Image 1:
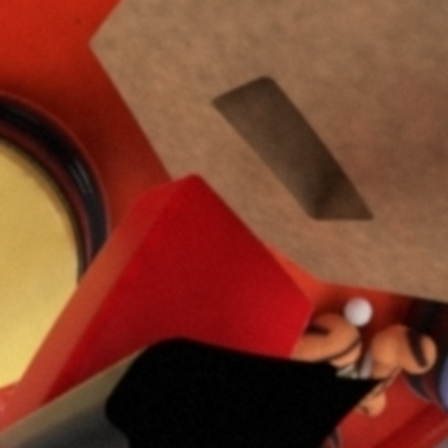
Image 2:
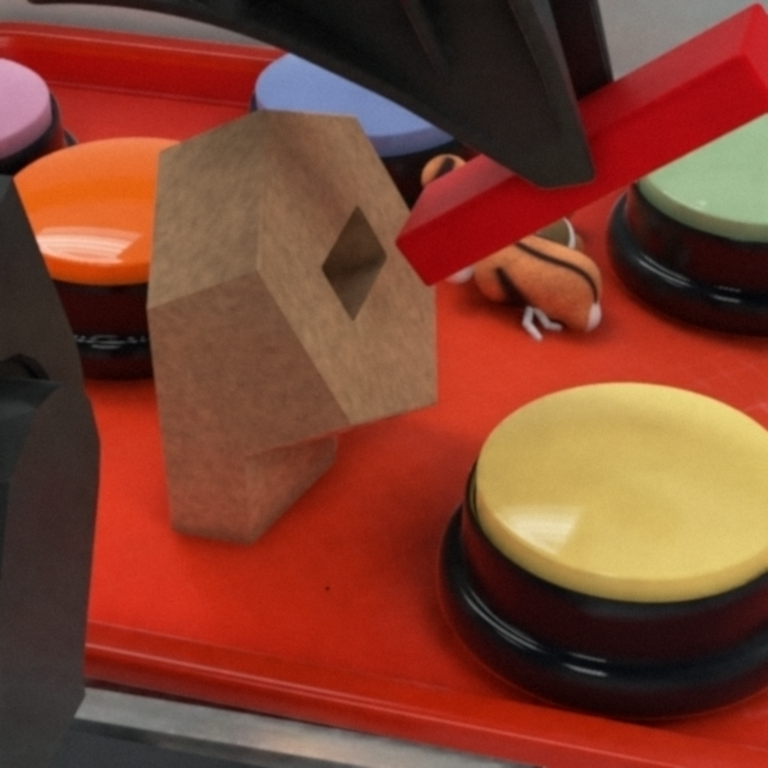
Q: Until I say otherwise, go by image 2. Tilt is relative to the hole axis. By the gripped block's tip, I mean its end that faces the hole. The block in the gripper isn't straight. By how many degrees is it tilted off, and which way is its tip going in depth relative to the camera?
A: 3°, tip away from the camera
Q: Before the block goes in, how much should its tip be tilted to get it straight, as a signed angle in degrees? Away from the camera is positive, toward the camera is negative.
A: -3°
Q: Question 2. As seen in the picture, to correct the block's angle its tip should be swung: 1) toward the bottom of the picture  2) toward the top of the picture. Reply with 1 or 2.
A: 2
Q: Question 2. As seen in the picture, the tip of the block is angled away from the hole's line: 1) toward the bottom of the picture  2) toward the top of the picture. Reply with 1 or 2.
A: 1
